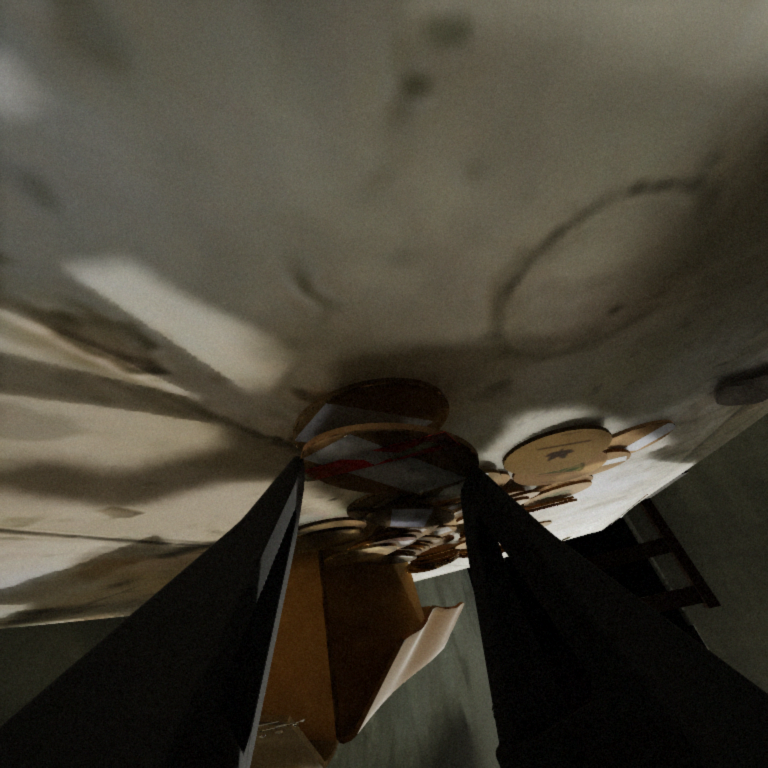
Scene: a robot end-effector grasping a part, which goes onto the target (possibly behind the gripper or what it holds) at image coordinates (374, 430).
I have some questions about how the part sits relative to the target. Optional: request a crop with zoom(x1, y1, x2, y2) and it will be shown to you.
zoom(270, 240, 560, 530)
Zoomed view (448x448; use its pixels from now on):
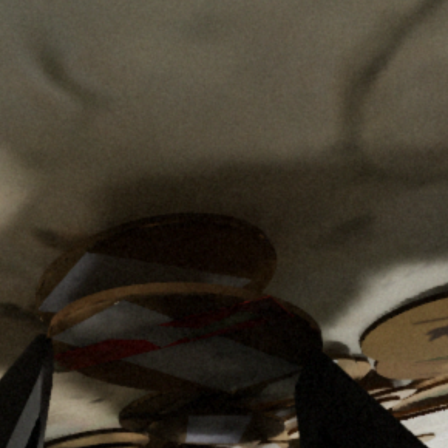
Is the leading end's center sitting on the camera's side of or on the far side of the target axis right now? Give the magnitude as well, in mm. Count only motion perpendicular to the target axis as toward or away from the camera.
Camera's side, 4 mm
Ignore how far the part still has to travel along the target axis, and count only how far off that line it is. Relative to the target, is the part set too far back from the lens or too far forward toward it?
Too far forward toward the lens, 4 mm.
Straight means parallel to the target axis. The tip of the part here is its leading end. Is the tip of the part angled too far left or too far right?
Too far right
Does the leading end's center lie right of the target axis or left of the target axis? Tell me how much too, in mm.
Right, 3 mm
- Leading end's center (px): (184, 344)
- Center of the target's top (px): (160, 294)
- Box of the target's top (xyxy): [35, 221, 275, 345]
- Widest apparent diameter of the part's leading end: 273 px
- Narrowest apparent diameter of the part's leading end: 103 px
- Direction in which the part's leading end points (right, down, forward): [0.03, -0.82, 0.56]
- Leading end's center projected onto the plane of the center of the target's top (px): (170, 283)
